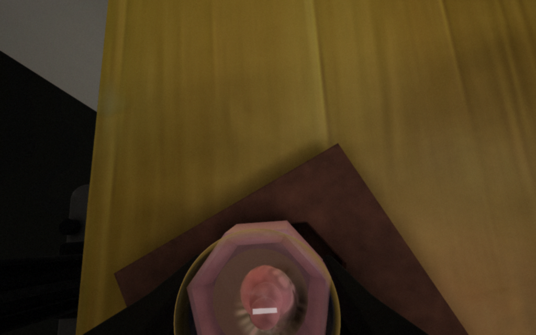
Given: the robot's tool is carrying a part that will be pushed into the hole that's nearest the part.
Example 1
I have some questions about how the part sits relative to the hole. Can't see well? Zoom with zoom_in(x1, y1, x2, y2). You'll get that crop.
zoom_in(90, 45, 380, 335)
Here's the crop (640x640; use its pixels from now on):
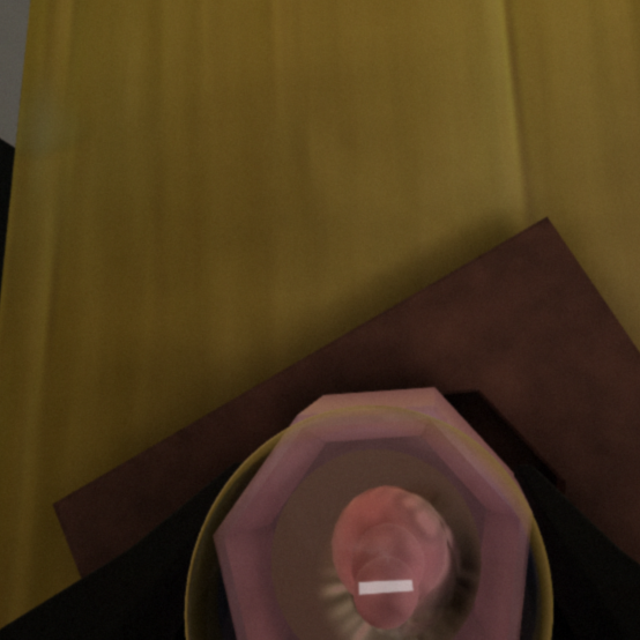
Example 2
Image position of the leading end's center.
[387, 512]
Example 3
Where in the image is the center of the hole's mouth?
[428, 524]
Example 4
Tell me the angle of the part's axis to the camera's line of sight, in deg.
9
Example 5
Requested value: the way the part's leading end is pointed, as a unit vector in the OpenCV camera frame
[0.02, 0.20, 0.98]
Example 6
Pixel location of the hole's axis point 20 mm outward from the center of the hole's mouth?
[423, 542]
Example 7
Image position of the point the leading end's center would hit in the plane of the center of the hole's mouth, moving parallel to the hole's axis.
[388, 510]
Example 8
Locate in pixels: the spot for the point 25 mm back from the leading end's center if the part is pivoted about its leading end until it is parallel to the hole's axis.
[369, 532]
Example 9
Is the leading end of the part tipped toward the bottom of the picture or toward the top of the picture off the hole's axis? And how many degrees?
2° up
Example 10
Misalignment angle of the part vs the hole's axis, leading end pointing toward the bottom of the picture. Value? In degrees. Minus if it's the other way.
-2
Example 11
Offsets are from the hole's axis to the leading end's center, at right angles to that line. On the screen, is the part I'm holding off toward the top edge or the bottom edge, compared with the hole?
top
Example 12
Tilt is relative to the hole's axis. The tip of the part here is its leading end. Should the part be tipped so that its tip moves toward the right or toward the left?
Its tip should move toward the right.
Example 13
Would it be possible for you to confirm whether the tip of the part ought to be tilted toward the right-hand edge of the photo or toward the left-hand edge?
It ought to be tilted toward the right-hand edge.
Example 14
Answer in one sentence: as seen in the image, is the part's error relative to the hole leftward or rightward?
Its error is leftward.
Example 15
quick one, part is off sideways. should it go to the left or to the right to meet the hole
to the right
